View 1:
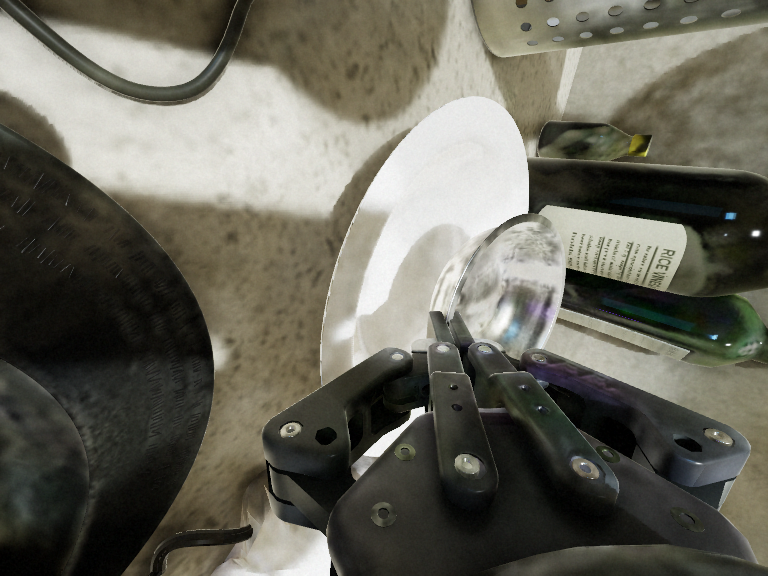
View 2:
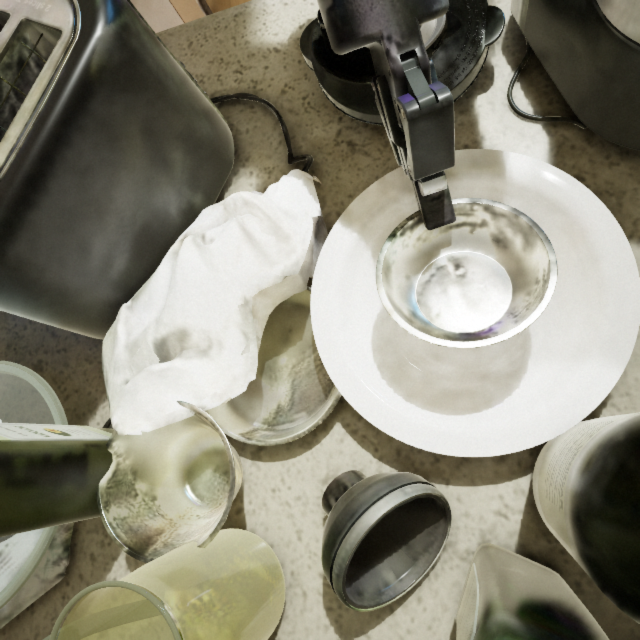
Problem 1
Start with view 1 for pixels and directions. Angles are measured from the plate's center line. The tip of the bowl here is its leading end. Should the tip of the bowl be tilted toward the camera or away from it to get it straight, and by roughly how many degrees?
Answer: Toward the camera, 13.9°

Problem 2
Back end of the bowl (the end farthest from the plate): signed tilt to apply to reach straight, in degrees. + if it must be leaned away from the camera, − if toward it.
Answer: 13.9°

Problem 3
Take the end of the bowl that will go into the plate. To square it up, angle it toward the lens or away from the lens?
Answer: Toward the lens
